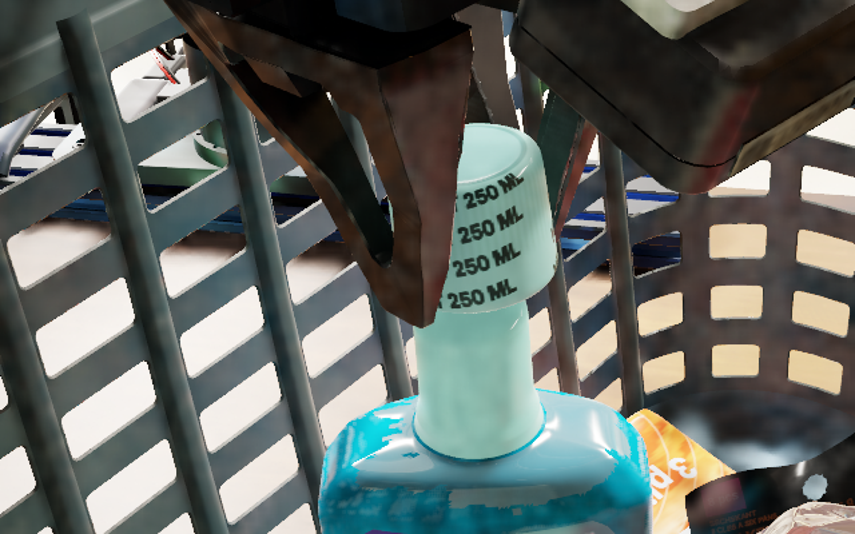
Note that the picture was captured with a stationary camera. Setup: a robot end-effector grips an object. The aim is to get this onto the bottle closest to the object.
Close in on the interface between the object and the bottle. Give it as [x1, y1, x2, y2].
[250, 80, 590, 420]
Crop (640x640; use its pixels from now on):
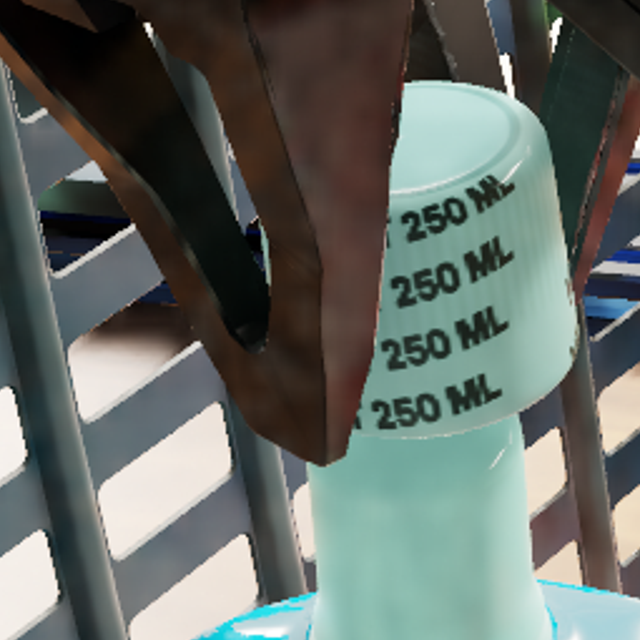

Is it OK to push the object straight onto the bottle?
Not yet. Swing the object's tail end 3.2 degrees right and 2.1 degrees towards the camera, pivoting on its bottom. Shift the object 2.6 mm left and 4.1 mm towards the camera. Then guide it straight on.

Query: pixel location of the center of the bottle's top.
(412, 428)

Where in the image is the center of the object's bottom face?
(430, 364)

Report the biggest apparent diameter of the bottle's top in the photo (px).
216

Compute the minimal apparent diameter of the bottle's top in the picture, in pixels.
123

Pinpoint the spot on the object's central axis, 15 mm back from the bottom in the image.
(413, 248)

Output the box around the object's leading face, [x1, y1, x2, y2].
[284, 289, 579, 447]

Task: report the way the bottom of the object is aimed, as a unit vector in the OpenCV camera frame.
[0.14, 0.85, 0.51]

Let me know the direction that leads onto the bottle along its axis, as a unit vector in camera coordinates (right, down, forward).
[0.08, 0.83, 0.54]

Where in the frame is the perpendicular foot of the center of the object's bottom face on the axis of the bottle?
(409, 387)

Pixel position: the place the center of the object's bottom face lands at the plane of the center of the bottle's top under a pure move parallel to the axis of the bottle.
(434, 406)

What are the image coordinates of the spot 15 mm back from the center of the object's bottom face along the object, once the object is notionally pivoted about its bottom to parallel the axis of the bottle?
(421, 249)

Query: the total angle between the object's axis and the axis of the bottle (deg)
3.8
